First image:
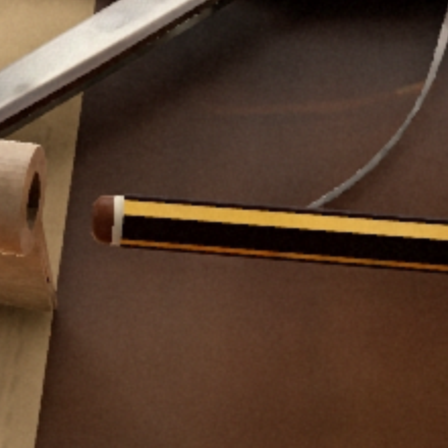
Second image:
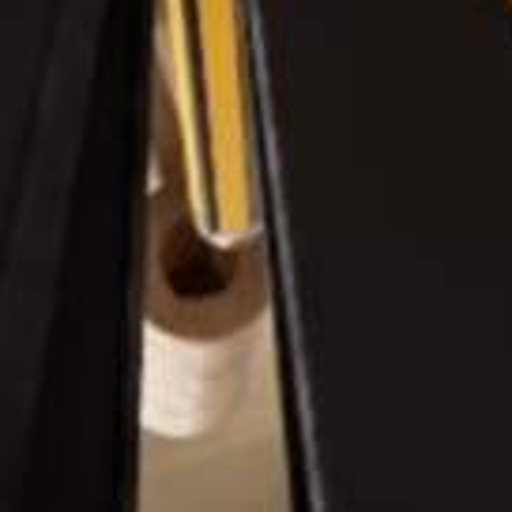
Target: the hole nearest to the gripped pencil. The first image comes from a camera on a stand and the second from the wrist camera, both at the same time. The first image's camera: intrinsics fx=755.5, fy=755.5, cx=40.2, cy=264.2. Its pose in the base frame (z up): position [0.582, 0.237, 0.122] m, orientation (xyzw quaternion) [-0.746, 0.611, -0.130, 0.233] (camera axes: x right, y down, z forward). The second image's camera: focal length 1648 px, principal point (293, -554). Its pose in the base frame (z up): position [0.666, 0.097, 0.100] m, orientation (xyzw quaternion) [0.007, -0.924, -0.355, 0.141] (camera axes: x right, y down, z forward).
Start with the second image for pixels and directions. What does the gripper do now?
Tilt the gripped pencil's rear end 8° right, pivoting on its leading end. Move the gripped pencil 0.0022 m left. Then guide it straight in.

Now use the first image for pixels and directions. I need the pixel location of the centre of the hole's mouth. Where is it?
(33, 201)

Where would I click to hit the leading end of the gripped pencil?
(92, 218)

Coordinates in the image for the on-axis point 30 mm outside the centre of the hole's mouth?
(255, 230)

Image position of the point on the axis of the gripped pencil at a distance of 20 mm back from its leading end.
(242, 230)

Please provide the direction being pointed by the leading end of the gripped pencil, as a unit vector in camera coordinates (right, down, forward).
[-0.99, -0.08, 0.07]

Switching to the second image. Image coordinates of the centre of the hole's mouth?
(199, 255)

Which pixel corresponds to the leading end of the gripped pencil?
(230, 219)

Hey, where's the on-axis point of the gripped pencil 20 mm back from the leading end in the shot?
(220, 104)

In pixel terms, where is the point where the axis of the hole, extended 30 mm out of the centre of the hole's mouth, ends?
(227, 102)

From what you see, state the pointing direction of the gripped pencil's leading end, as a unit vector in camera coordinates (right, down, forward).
[0.02, 0.78, 0.62]

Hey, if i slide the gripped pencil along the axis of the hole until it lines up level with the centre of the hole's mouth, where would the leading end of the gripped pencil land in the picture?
(222, 259)

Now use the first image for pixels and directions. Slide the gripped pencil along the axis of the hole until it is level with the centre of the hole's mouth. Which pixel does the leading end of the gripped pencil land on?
(29, 209)

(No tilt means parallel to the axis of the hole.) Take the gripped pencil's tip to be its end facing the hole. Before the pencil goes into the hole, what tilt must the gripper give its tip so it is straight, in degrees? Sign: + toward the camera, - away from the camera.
-7°

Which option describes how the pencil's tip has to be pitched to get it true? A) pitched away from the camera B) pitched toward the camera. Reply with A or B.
A
